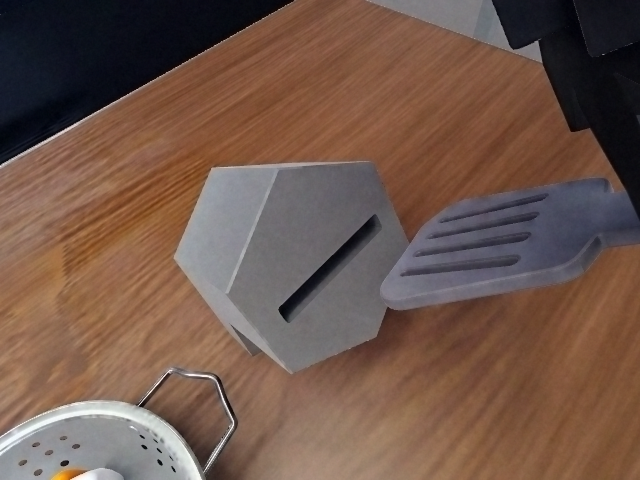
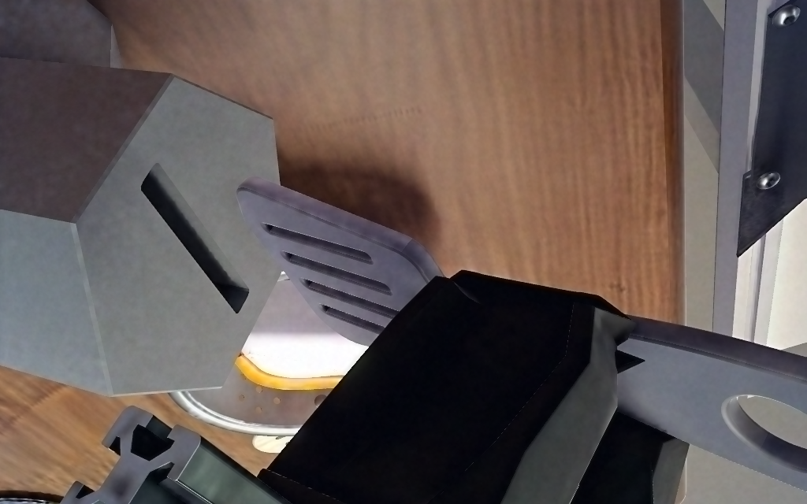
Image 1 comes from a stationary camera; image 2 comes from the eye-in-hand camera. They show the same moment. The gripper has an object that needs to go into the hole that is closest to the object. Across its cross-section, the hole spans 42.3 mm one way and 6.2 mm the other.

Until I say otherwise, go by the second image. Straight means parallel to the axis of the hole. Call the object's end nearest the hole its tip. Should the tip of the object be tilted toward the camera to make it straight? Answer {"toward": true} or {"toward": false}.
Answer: {"toward": true}
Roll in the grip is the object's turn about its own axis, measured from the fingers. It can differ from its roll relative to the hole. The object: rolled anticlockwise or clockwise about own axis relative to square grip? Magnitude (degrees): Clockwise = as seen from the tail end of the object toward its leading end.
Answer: Clockwise, 6 deg
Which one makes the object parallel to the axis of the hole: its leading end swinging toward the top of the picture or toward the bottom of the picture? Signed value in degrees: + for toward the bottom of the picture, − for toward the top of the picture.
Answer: +5
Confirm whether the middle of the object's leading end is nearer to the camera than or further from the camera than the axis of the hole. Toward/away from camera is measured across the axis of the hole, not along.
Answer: Nearer
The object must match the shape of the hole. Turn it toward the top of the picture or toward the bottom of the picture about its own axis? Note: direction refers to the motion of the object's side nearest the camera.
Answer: Down
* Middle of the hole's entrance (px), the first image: (334, 265)
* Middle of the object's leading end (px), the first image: (406, 253)
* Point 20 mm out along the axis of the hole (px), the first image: (384, 282)
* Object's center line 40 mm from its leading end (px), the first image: (601, 221)
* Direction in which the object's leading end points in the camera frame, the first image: [-0.61, 0.16, 0.78]
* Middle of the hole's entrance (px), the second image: (200, 244)
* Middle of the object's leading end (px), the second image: (278, 256)
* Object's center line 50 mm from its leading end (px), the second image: (511, 332)
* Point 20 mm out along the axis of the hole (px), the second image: (289, 261)
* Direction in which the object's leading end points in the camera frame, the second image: [-0.72, -0.20, 0.66]
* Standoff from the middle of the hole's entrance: 23 mm
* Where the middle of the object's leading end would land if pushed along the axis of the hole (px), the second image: (173, 236)
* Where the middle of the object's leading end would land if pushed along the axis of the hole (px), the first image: (346, 239)
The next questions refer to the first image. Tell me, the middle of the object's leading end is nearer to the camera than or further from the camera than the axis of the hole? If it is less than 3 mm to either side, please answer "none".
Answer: none
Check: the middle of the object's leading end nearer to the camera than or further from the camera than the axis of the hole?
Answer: Further
